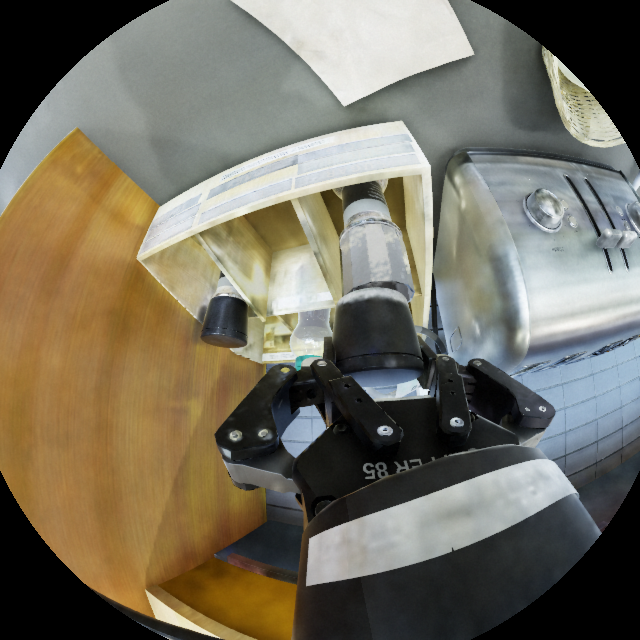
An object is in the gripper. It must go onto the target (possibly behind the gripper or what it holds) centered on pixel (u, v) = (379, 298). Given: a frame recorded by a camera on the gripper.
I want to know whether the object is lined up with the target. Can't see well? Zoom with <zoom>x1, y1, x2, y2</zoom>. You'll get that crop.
<zoom>280, 250, 430, 400</zoom>
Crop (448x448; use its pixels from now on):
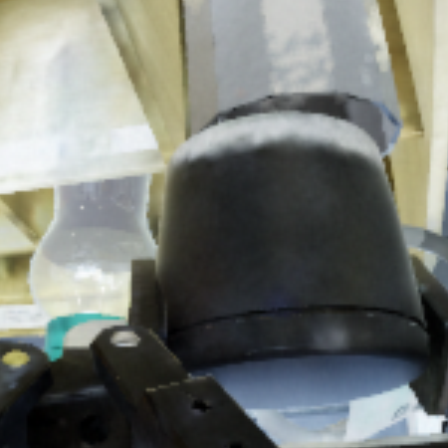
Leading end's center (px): (273, 167)
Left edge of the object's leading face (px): (167, 177)
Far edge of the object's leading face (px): (279, 211)
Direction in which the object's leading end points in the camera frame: [0.02, -0.91, 0.42]
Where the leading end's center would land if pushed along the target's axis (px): (271, 153)

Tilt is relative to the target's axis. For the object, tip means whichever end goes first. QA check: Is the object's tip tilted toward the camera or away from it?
The tip is tilted 3° away from the camera.

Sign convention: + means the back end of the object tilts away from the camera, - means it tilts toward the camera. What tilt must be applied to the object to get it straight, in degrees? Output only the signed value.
+3
